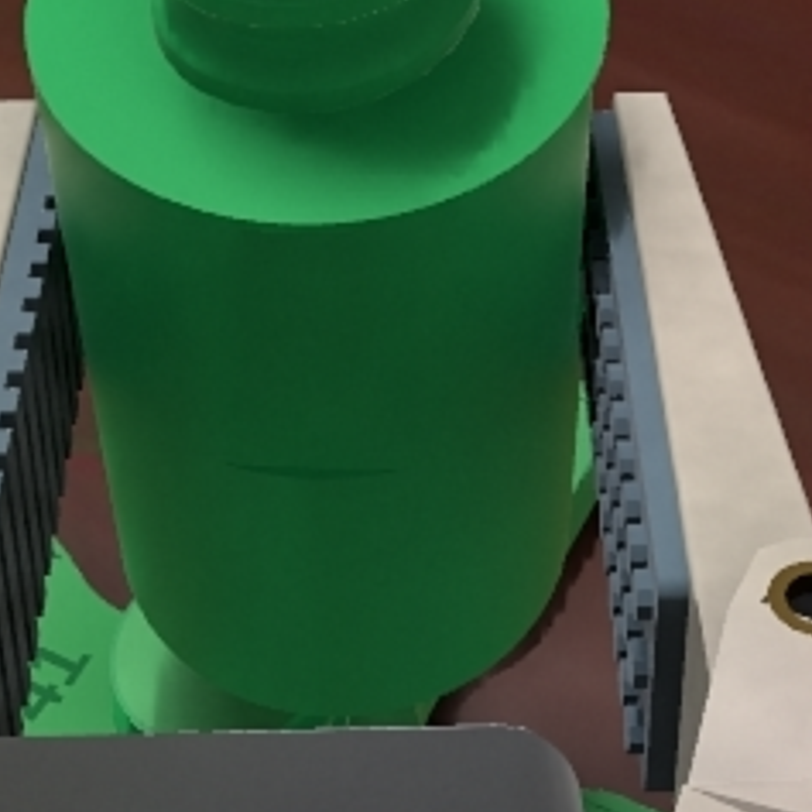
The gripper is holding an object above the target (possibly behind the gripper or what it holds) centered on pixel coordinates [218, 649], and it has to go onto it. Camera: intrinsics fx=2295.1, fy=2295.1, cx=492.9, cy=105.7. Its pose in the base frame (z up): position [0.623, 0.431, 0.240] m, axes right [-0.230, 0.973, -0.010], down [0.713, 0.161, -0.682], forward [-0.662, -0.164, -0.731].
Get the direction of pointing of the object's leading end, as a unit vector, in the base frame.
[0.00, -0.03, -1.00]

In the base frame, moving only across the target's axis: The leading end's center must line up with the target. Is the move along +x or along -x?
+x

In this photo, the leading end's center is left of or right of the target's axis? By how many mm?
Right, 14 mm

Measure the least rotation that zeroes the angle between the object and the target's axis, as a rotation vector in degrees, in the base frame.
[2, 0, 0]

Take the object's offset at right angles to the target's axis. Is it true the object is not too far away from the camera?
No

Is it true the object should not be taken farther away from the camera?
Yes

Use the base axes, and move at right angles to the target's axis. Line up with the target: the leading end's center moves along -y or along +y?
-y

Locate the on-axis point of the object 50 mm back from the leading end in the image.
(326, 157)

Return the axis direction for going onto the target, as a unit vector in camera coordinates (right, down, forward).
[0.01, 0.68, 0.73]

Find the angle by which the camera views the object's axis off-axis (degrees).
33 degrees

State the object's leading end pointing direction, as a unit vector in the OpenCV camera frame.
[-0.02, 0.68, 0.73]

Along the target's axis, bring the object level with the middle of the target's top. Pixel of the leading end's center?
(356, 618)

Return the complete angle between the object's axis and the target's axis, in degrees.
2 degrees
